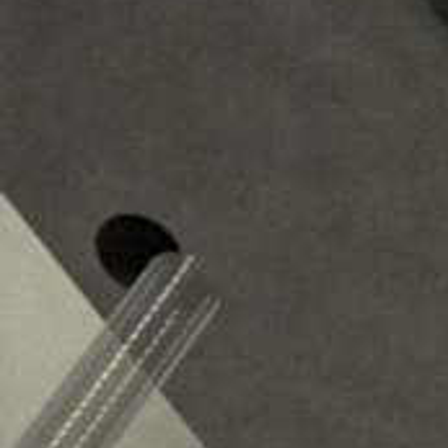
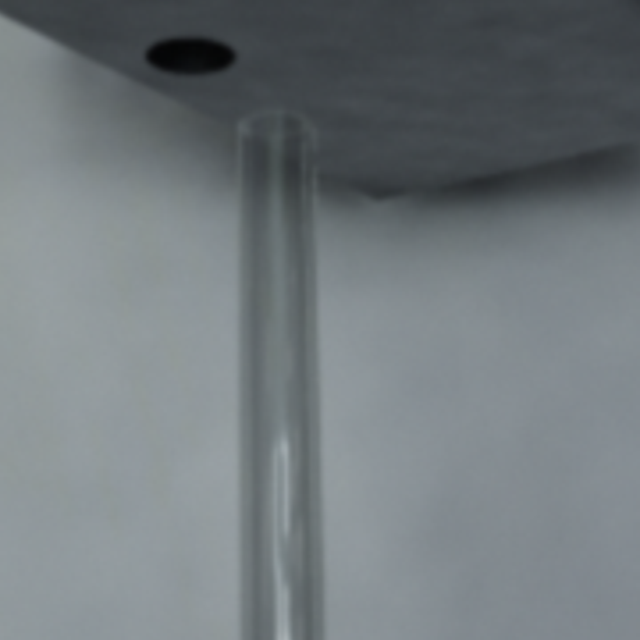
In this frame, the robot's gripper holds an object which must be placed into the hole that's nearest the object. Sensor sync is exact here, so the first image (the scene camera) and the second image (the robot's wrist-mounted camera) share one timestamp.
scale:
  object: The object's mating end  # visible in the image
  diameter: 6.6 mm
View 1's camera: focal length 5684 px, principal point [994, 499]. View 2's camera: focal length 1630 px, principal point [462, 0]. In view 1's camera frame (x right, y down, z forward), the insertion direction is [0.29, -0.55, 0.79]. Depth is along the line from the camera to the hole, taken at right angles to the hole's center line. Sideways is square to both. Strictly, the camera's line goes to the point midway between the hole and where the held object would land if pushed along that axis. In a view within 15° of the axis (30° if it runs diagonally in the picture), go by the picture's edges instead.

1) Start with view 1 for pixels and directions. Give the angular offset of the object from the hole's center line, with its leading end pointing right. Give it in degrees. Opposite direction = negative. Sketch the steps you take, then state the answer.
Leading end at [183, 286]
20 mm back along its center line: [87, 415]
If it were straight, that would be at [84, 414]
The difference has a component of 3.5 px right
At about 12.53 px/mm, that's 3.5 / 12.53 = 0.3 mm
Its tail end leans asin(0.3 / 20) = 1° that way, so its leading end points left
Final answer: -1
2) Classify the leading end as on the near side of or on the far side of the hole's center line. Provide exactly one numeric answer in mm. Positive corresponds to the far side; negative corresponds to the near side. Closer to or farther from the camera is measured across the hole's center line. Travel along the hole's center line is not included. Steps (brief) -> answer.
View 1: leading end at [183, 286], hole at [139, 254]
View 2: leading end at [275, 124], hole at [191, 56]
Let g be the gap along the axis, d the offset away from view 1's camera, and s the offset to the right in view 1
s ≈ 4.5 mm
In view 1 it looks -0.1 mm out along the axis: 0.65 g + 0.76 d - 0.01 s = -0.1
In view 2 it looks 5.8 mm out along the axis: 0.91 g + 0.34 d + 0.22 s = 5.8
Solving: g = 7.8 mm, d = -6.7 mm
Final answer: -6.7
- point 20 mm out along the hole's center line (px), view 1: [41, 379]
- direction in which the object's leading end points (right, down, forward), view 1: [0.27, -0.55, 0.79]
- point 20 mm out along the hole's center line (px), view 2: [185, 269]
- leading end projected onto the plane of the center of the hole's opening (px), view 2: [275, 43]
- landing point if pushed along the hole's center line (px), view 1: [220, 238]
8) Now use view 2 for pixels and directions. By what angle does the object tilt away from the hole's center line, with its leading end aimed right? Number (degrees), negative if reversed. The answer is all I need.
-1
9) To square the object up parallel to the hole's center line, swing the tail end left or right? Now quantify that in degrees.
1 degree left
